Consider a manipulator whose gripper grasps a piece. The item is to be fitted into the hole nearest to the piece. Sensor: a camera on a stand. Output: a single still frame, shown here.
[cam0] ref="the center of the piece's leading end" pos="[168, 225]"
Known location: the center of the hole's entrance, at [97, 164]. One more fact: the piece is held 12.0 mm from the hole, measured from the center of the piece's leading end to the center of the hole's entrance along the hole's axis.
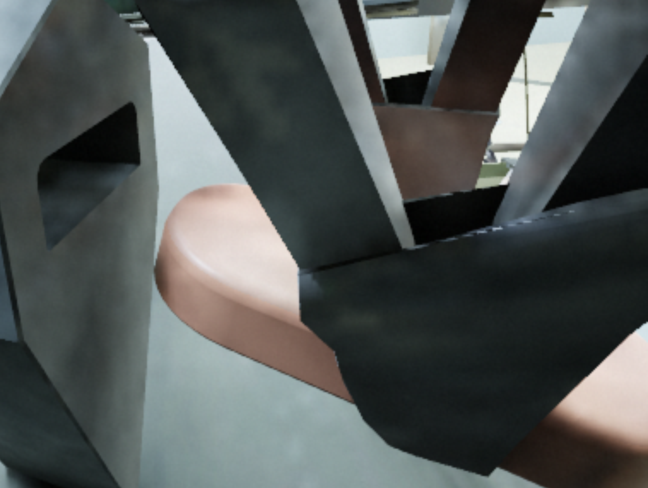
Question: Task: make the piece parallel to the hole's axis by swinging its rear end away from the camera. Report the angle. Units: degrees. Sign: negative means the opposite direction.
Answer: -7.2
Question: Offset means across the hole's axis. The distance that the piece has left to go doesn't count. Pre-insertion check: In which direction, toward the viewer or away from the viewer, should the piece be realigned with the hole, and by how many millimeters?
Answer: Toward the viewer, 4 mm
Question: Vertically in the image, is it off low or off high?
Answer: Low
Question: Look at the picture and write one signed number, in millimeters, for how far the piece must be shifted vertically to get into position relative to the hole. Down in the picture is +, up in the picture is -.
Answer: -9 mm
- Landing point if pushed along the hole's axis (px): [103, 218]
